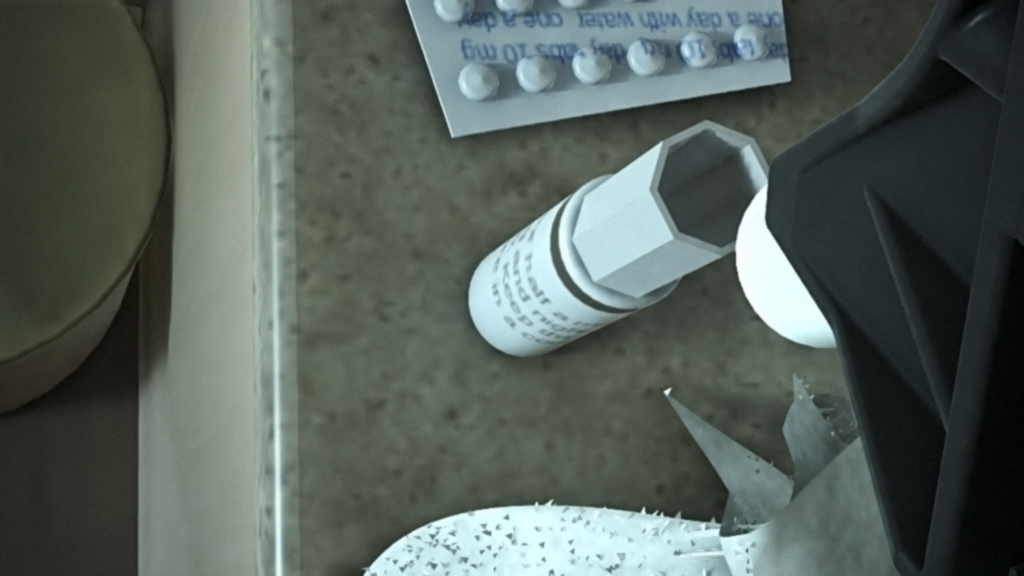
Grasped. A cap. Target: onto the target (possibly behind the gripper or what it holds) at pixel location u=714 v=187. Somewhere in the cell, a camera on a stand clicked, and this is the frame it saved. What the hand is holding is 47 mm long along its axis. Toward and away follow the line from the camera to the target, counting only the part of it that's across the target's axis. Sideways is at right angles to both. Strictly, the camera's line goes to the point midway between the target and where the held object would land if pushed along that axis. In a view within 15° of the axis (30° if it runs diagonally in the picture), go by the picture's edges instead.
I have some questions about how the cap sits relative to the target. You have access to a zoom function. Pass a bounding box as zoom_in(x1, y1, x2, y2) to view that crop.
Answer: zoom_in(494, 0, 1024, 530)
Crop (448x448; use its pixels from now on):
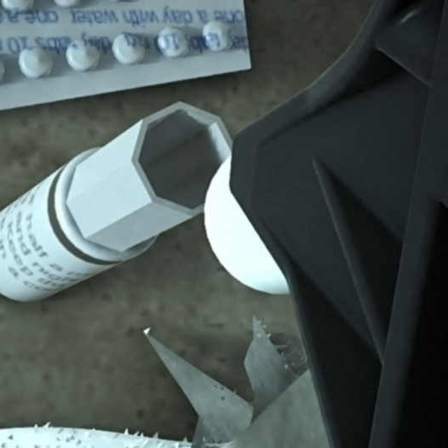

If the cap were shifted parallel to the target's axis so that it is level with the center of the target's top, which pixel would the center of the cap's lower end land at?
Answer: (227, 238)

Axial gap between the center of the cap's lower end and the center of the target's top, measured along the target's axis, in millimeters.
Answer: 20 mm

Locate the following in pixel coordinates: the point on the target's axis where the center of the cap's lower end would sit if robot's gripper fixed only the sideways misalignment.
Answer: (226, 134)

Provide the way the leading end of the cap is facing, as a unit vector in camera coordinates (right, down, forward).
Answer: [-0.28, 0.15, 0.95]

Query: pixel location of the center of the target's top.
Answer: (186, 158)

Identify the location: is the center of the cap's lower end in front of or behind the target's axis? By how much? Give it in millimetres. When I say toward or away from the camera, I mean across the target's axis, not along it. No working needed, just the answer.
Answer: 0 mm

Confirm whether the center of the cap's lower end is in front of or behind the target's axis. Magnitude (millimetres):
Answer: 0 mm

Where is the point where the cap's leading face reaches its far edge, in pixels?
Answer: (329, 189)

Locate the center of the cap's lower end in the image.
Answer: (270, 219)
